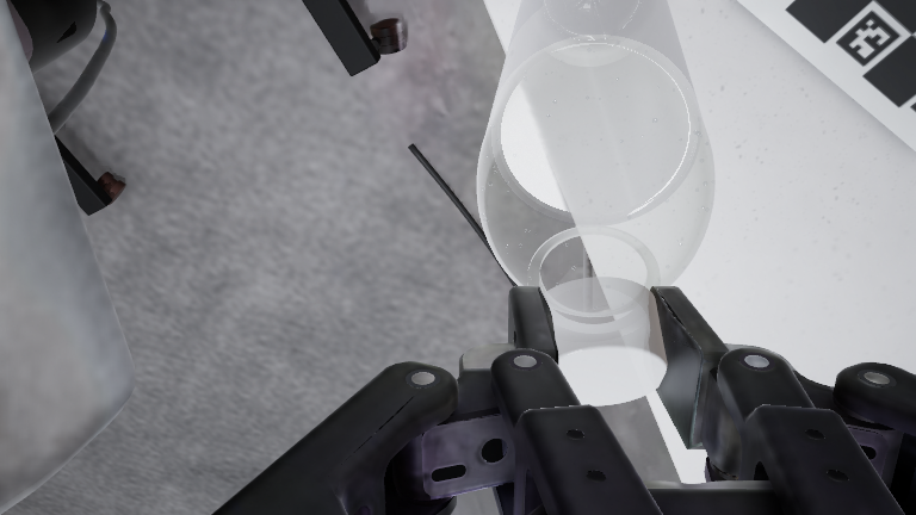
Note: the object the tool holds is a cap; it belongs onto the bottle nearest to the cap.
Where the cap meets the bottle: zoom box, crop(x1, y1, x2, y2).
crop(400, 150, 690, 440)
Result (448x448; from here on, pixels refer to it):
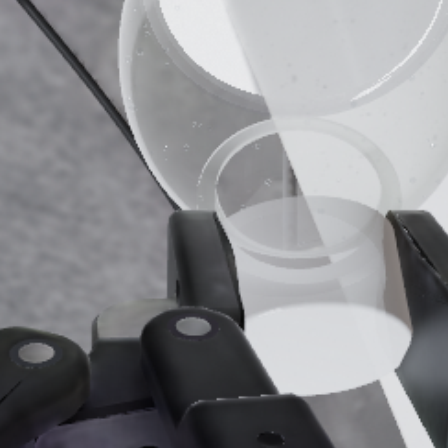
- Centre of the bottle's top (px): [297, 208]
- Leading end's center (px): [297, 249]
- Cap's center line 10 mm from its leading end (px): [304, 307]
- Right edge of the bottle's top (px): [403, 208]
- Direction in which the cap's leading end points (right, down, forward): [0.00, -0.81, 0.59]
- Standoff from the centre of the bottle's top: 11.2 mm
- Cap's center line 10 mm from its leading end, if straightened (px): [297, 293]
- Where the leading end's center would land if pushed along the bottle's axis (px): [297, 206]

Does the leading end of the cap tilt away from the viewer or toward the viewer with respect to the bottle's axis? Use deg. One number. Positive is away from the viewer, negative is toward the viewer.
-19

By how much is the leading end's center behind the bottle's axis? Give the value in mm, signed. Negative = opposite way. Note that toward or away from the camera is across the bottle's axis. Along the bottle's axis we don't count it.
-0.5

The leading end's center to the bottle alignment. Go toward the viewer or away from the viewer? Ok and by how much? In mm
0.5 mm away

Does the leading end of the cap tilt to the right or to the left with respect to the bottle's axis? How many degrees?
6 degrees left
